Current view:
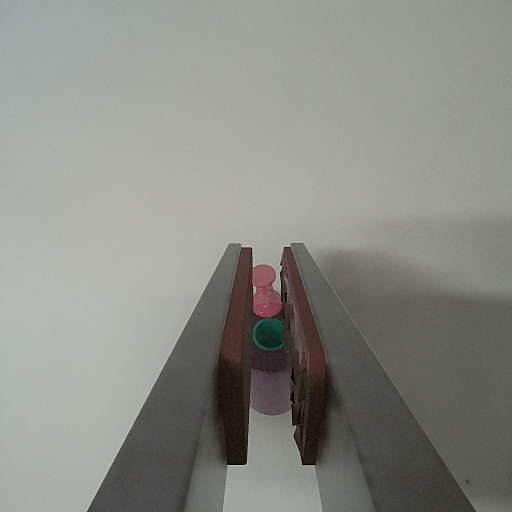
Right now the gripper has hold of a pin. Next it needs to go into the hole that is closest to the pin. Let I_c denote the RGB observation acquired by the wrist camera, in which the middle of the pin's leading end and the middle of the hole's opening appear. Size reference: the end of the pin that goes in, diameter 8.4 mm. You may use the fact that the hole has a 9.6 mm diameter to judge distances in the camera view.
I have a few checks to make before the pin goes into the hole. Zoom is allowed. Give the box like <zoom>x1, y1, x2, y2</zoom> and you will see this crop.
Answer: <zoom>210, 220, 350, 360</zoom>
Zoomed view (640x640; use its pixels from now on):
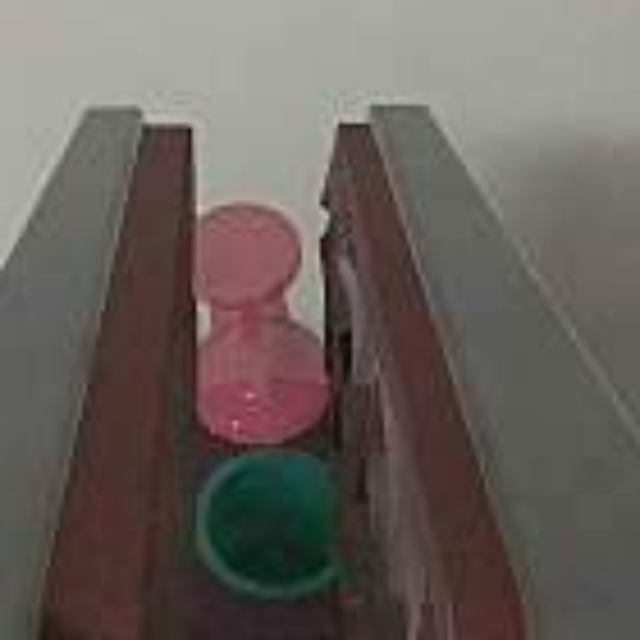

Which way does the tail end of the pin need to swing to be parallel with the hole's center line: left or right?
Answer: Right

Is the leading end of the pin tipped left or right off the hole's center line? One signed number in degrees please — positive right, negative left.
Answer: 5

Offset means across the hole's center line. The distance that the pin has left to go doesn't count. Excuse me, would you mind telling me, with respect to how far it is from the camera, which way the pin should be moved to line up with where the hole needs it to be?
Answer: Nearer the camera

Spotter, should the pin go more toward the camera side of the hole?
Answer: Yes

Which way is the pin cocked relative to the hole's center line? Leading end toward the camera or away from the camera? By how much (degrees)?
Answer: Away, 1°
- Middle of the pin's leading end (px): (276, 476)
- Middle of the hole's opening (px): (276, 519)
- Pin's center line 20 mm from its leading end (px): (244, 287)
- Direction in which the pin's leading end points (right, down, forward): [0.13, 0.72, 0.69]
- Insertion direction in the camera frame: [0.05, 0.73, 0.68]
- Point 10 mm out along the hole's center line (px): (274, 432)
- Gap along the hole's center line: 0.001 m
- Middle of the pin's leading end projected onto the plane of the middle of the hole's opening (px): (276, 486)
